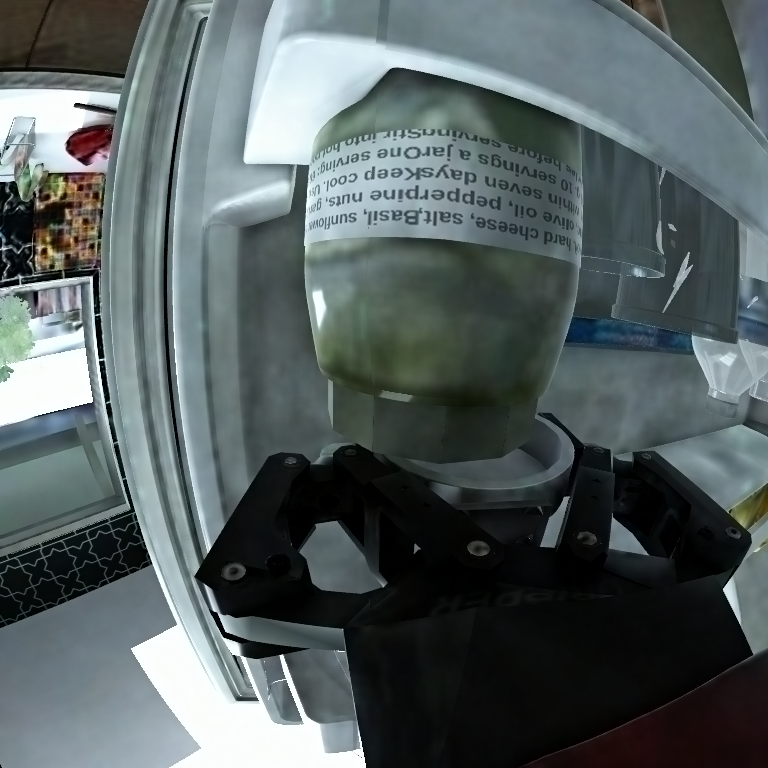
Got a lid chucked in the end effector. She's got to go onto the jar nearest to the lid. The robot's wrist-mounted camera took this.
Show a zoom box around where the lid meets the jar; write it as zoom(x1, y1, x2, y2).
zoom(220, 200, 640, 620)
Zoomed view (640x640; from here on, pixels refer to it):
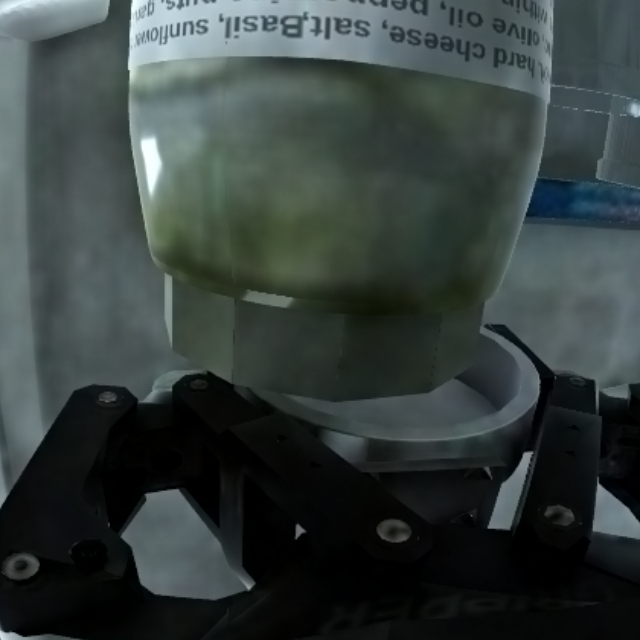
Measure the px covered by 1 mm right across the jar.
4.5
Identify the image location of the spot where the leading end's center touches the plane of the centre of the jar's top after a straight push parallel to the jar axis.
(391, 322)
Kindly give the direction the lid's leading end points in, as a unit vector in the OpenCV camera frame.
[0.03, -0.95, -0.30]
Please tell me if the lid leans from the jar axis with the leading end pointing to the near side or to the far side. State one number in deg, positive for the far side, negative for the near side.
-1
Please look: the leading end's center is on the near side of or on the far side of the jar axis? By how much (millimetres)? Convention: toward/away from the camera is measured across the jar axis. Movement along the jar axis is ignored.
Far side, 9.3 mm
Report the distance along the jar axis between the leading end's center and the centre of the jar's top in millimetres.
7.8 mm
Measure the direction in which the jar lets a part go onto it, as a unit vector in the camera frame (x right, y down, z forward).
[0.05, -0.96, -0.29]
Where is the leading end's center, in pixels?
(387, 353)
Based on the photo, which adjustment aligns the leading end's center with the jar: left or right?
Left
